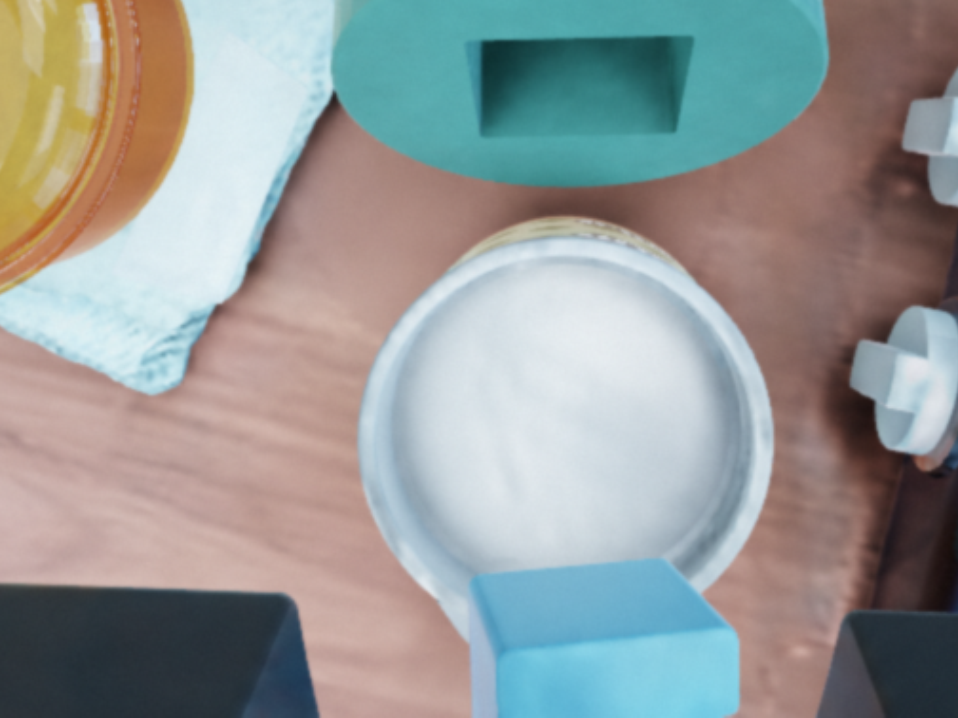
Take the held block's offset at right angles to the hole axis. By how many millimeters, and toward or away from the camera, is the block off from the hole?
9.7 mm away from the camera.
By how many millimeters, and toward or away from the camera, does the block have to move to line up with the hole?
9.7 mm toward the camera.
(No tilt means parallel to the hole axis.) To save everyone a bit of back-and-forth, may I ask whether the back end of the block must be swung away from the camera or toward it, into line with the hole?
Toward
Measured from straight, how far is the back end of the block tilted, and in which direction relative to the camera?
23°, away from the camera
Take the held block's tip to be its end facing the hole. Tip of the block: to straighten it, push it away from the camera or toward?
Away
